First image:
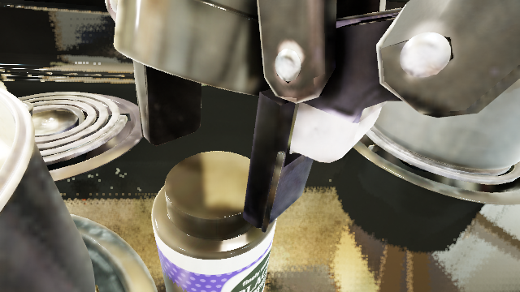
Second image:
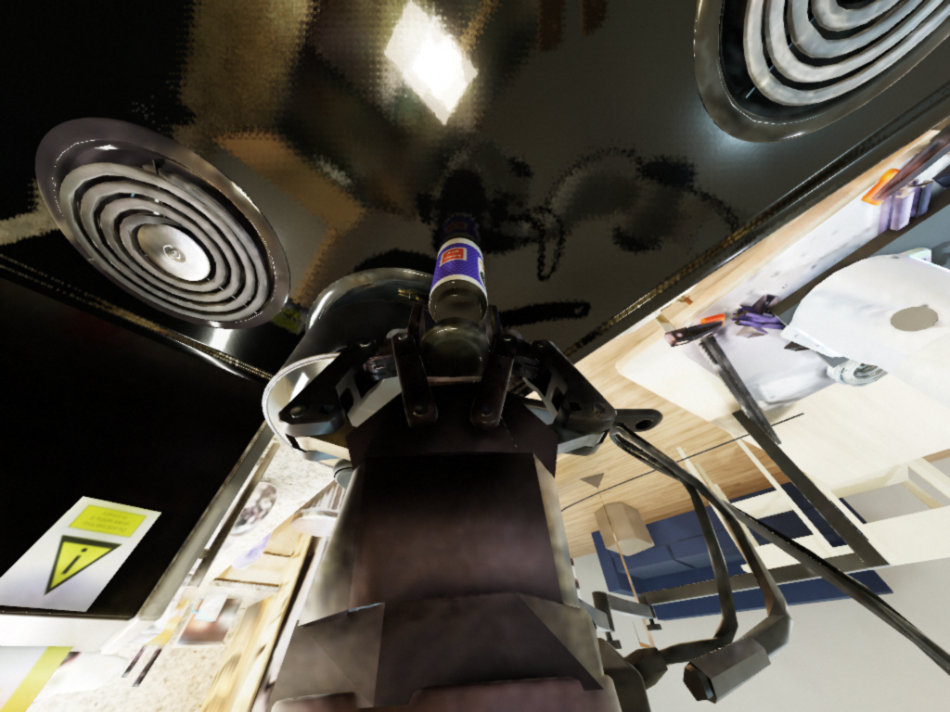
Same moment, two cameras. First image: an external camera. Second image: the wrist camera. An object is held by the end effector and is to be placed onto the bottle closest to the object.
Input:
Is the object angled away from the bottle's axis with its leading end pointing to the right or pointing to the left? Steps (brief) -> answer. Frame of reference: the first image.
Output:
Leading end at [210, 70]
10 mm back along its center line: [219, 30]
If it were straight, that would be at [209, 29]
The difference has a component of 9.5 px to the right
At about 4.21 px/mm, that's 9.5 / 4.21 = 2.3 mm
Its tail end leans asin(2.3 / 10) = 13° that way, so its leading end points to the left
Answer: left

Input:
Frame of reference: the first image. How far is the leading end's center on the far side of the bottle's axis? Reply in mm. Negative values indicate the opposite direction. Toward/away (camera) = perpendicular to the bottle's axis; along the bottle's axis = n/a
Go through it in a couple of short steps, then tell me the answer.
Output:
The first image: leading end at [210, 70], bottle at [217, 179]
The second image: leading end at [455, 350], bottle at [457, 315]
Let g be the gap along the axis, d the offset away from the first image's camera, and s the offset to the right in the first image
s ≈ -2.0 mm
In the first image it looks 27.8 mm out along the axis: 0.75 g + 0.66 d + 0.01 s = 27.8
In the second image it looks 22.0 mm out along the axis: 0.54 g - 0.53 d - 0.65 s = 22.0
Solving: g = 37.7 mm, d = -0.7 mm
Answer: -0.7

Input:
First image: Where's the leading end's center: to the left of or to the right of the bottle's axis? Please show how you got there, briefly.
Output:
Leading end at [210, 70], bottle at [217, 179]
Gap along the axis ≈ 37.7 mm
Pushed straight on, it lands at [211, 180]
Its miss has a component of 5.9 px to the left
Scale that way ≈ 2.99 px/mm
Offset = 5.9 / 2.99 = 2.0 mm
Answer: left

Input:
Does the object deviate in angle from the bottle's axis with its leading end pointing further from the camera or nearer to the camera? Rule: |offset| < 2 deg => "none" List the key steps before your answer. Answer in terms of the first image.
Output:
Leading end at [210, 70]
10 mm back along its center line: [219, 30]
If it were straight, that would be at [209, 29]
The difference has a component of 1.6 px further from the camera
At about 0.84 px/mm, that's 1.6 / 0.84 = 1.9 mm
Its tail end leans asin(1.9 / 10) = 11° that way, so its leading end points nearer to the camera
Answer: nearer
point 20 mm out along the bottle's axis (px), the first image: [217, 128]
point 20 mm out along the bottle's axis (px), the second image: [457, 331]
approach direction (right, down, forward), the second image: [-0.03, -0.65, 0.76]
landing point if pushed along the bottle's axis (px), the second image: [456, 317]

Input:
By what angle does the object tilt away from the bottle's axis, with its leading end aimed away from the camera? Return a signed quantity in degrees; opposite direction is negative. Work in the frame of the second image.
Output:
17

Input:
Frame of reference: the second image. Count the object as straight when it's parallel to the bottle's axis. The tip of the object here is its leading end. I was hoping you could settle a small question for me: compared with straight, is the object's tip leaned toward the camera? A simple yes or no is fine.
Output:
No
